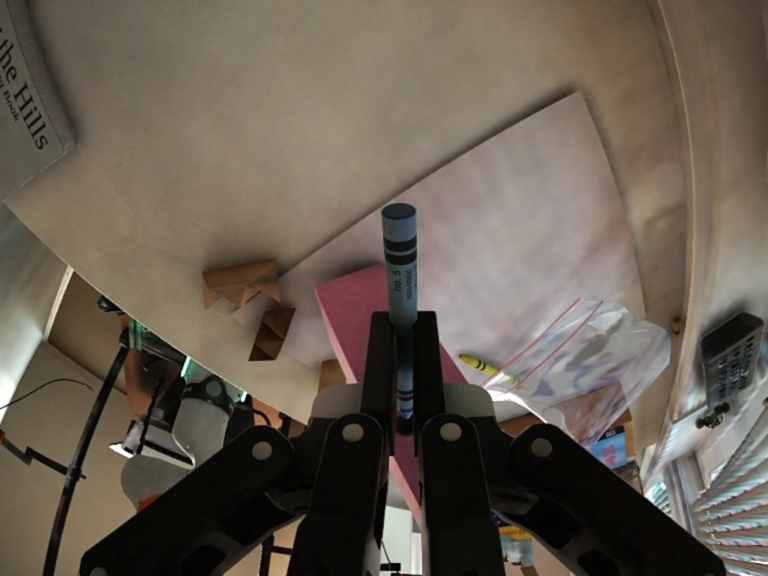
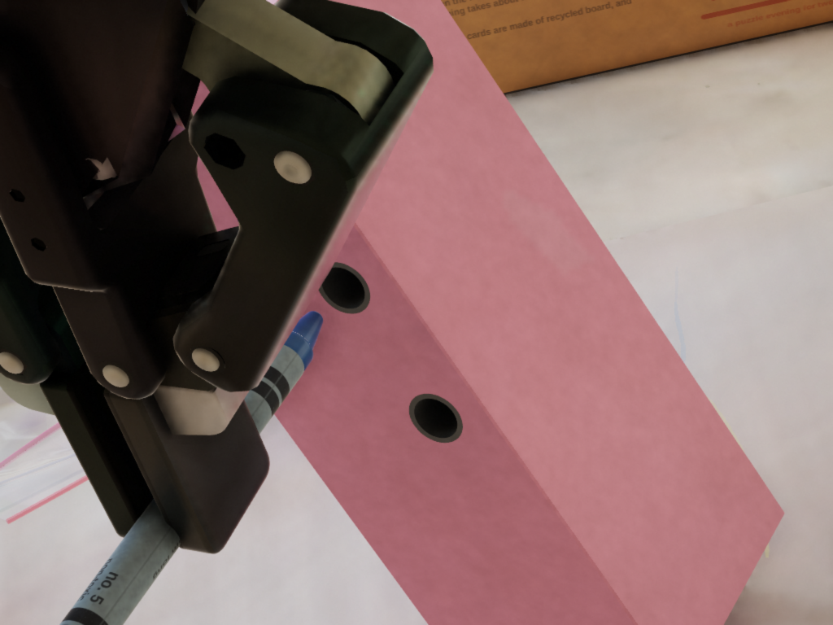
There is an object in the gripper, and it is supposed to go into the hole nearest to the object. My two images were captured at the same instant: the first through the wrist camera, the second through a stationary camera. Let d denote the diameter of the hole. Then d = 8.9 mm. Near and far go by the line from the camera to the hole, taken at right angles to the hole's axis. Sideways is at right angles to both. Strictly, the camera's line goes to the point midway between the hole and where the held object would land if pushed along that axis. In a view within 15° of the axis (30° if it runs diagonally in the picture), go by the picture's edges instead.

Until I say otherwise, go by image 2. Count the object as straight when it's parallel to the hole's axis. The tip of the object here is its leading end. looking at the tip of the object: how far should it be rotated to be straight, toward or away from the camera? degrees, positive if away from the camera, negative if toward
+4°
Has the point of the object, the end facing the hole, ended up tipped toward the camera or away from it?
Toward the camera
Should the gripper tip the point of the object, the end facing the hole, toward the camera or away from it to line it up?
Away from it
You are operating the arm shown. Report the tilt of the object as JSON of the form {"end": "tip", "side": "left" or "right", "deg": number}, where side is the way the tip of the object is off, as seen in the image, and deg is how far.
{"end": "tip", "side": "left", "deg": 4}
